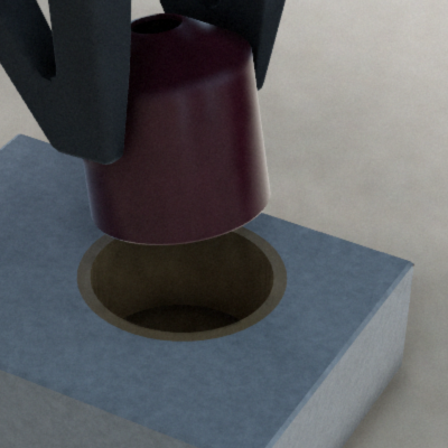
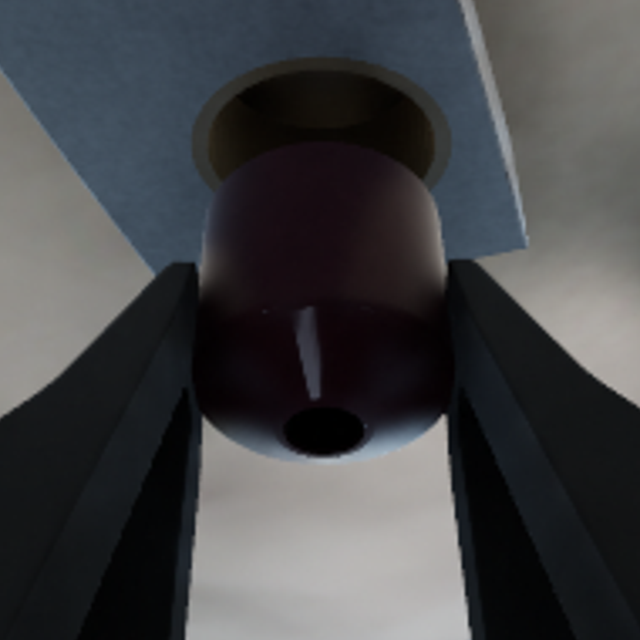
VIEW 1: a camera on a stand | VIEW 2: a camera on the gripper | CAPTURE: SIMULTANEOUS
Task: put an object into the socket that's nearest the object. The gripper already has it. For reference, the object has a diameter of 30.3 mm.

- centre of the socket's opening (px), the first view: (182, 274)
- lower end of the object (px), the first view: (180, 203)
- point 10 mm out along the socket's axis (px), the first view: (182, 227)
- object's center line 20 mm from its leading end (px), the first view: (165, 93)
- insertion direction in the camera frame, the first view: [-0.02, 0.78, 0.63]
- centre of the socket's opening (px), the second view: (321, 151)
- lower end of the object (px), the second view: (322, 233)
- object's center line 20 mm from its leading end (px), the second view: (323, 349)
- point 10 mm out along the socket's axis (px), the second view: (321, 208)
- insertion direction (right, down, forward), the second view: [-0.01, -0.69, 0.72]
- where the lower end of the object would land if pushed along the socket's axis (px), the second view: (321, 149)
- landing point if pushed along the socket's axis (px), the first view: (180, 273)

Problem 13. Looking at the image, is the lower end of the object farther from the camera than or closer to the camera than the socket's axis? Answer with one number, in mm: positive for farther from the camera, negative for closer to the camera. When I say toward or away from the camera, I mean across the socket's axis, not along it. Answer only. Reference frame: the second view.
-0.6

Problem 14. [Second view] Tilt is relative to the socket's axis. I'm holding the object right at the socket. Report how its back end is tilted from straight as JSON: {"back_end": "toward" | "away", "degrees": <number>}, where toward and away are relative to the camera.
{"back_end": "toward", "degrees": 12}

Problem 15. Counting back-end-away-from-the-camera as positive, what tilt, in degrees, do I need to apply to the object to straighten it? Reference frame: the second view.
12 degrees
